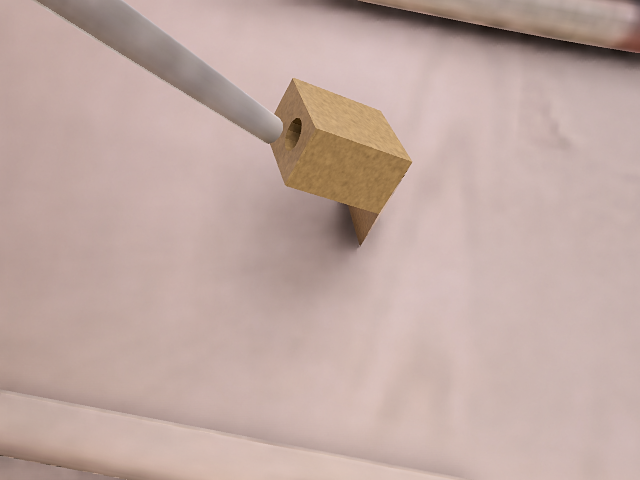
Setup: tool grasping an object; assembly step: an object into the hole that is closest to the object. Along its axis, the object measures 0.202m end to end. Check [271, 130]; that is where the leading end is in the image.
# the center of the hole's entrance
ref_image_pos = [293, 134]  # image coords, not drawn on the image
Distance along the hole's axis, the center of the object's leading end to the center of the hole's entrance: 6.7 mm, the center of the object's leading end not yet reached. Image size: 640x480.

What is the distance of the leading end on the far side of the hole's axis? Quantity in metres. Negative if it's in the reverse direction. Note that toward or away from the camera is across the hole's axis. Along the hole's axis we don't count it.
-0.0004
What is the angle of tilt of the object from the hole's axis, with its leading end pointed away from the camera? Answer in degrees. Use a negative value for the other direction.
23
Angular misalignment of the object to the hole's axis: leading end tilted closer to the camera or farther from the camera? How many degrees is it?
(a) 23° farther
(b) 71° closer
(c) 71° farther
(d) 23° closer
a
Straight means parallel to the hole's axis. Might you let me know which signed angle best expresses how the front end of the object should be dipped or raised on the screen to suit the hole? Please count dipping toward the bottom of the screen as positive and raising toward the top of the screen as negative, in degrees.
-11°
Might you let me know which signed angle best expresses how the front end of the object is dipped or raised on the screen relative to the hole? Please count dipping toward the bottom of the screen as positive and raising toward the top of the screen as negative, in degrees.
+11°
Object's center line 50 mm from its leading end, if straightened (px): [90, 69]
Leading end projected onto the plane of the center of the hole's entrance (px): [292, 137]
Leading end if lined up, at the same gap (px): [272, 127]
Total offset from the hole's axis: 0.0010 m
